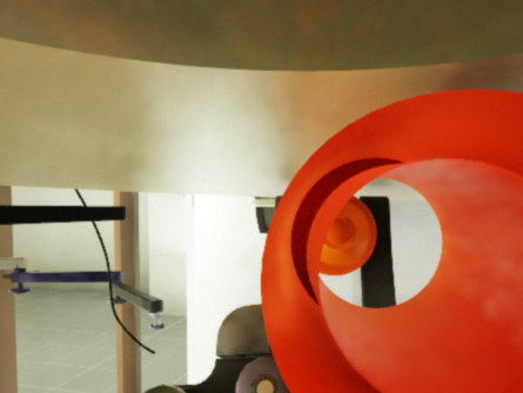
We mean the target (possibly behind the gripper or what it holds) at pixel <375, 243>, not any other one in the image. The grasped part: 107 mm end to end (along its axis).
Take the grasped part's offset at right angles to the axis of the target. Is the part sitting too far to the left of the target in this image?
Yes

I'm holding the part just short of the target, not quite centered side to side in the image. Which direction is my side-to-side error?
Leftward.

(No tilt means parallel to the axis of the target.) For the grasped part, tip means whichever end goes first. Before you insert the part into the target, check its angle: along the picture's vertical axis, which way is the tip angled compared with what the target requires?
Up
